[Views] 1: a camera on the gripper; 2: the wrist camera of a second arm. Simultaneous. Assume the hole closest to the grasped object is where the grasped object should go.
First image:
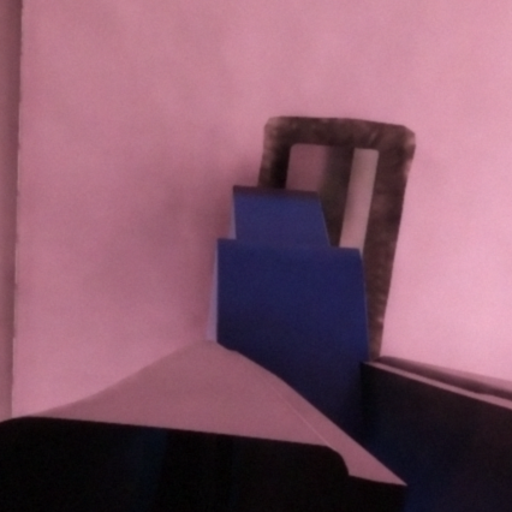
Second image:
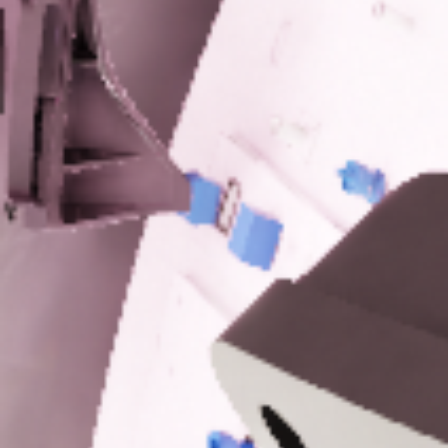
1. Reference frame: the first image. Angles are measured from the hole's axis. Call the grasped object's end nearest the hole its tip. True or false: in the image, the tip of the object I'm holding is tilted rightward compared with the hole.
True
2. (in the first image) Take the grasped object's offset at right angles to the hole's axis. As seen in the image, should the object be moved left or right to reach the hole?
Right
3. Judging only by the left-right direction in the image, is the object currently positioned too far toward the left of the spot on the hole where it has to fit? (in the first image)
Yes
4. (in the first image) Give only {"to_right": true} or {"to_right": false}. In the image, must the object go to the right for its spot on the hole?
{"to_right": true}
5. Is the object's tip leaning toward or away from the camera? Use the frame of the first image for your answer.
It's leaning toward the camera.
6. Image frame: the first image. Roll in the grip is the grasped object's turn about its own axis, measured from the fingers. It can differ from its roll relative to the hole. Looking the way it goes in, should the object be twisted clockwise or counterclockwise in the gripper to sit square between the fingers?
It should be twisted clockwise in the gripper.
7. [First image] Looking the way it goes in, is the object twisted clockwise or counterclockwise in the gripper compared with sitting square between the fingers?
It's twisted counterclockwise in the gripper.
